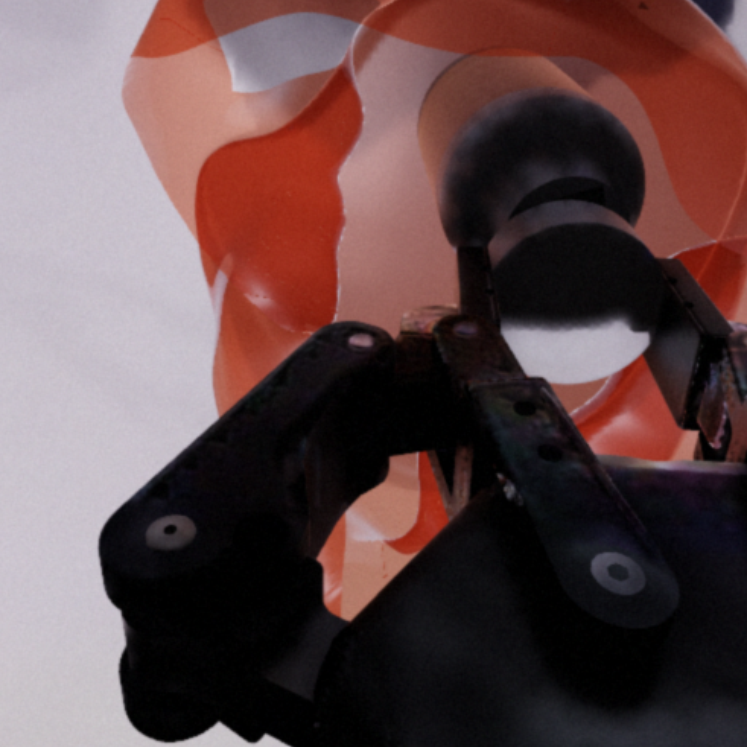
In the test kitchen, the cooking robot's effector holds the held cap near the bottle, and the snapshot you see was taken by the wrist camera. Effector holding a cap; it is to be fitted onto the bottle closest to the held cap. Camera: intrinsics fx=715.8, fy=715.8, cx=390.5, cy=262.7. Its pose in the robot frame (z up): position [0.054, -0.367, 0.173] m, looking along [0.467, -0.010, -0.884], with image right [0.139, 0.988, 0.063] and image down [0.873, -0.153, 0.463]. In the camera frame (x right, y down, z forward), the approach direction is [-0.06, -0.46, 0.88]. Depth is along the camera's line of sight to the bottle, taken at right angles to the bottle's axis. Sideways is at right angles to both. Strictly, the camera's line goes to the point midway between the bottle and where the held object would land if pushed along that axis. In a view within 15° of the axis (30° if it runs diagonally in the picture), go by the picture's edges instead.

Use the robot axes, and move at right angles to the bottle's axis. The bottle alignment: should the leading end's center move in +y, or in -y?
+y

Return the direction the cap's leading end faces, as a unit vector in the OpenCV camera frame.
[0.04, -0.39, 0.92]

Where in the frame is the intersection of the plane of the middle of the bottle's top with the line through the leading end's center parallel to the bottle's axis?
(551, 262)

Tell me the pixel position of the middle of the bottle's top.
(566, 236)

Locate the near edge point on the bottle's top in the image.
(537, 187)

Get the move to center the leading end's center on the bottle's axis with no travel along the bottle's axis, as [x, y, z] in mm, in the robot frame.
[-6.3, 3.8, 0.0]

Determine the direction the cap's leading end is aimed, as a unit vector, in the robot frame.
[0.09, 0.09, -0.99]

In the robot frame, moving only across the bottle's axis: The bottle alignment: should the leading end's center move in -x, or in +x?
-x

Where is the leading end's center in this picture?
(562, 279)

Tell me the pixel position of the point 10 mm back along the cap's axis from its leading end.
(570, 298)

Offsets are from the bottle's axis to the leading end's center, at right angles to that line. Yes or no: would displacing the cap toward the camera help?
Yes

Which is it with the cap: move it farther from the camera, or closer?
Move it closer to the camera, 4.1 mm.

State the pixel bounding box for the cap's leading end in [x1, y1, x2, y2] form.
[477, 199, 647, 352]

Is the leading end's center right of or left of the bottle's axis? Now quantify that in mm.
Left, 6.1 mm

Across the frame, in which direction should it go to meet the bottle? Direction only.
right

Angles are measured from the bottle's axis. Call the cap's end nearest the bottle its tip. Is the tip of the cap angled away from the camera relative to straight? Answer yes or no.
yes

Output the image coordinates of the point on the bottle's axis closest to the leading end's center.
(577, 253)

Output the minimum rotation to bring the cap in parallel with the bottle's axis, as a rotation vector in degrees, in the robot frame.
[-5, 5, 0]

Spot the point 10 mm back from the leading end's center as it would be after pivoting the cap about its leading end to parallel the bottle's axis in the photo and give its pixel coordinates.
(574, 301)

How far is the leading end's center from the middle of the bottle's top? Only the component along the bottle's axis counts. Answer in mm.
9.1 mm
